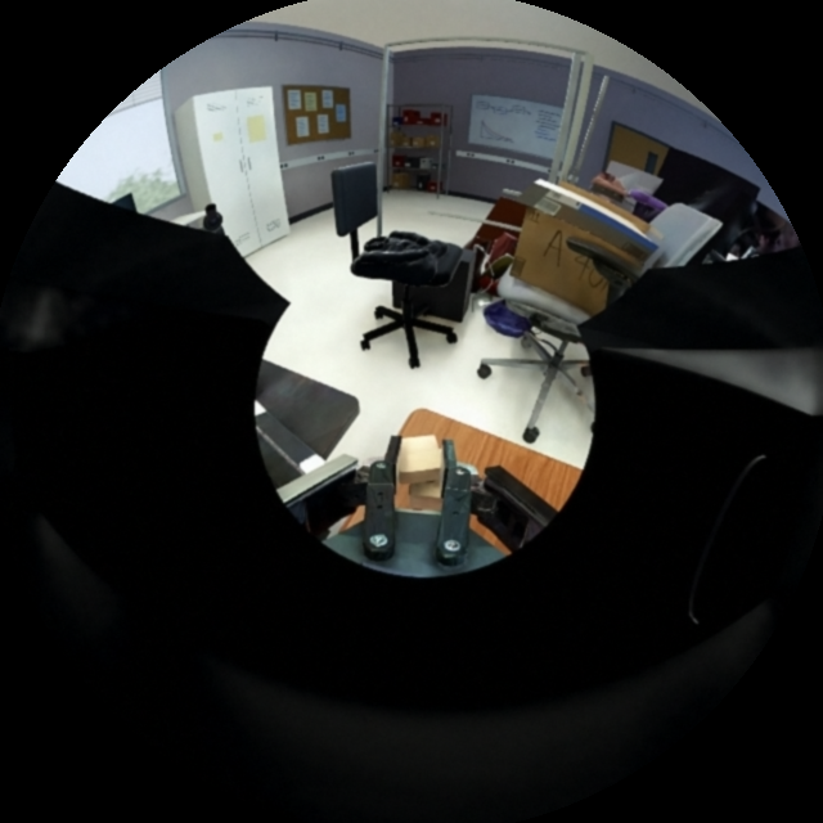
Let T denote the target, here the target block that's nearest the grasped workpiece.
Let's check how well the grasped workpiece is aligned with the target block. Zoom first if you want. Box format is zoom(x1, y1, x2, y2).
zoom(350, 400, 480, 530)
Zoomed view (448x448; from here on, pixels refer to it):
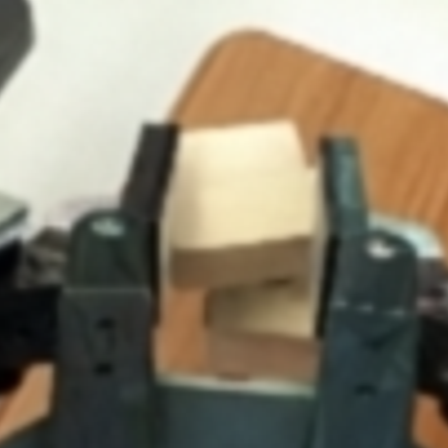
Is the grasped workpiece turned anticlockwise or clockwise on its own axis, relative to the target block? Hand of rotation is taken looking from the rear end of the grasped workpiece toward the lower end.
Anticlockwise
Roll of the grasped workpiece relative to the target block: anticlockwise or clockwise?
Anticlockwise
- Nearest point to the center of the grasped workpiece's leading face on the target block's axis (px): (282, 247)
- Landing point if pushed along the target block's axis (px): (230, 246)
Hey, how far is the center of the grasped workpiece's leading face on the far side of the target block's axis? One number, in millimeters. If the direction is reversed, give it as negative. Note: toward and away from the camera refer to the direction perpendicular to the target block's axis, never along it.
3.2
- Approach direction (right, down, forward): [-0.02, 0.61, 0.79]
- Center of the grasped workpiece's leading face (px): (231, 226)
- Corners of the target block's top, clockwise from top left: (215, 197), (350, 208), (347, 339), (202, 328)
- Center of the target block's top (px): (279, 266)
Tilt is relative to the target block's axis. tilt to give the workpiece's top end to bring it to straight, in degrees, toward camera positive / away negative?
+10°
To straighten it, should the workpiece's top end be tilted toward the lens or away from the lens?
Toward the lens, 10 degrees.
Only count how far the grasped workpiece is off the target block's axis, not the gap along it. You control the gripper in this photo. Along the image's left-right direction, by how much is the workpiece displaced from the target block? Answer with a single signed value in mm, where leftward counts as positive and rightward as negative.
+10.8 mm
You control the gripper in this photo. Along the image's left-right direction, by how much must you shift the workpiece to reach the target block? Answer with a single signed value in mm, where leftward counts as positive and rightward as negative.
-10.8 mm
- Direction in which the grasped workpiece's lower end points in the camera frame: [-0.03, 0.73, 0.68]
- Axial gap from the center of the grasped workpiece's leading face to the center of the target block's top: 9.6 mm
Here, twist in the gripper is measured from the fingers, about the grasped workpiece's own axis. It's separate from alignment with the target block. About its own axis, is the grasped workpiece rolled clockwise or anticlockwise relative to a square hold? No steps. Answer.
Anticlockwise
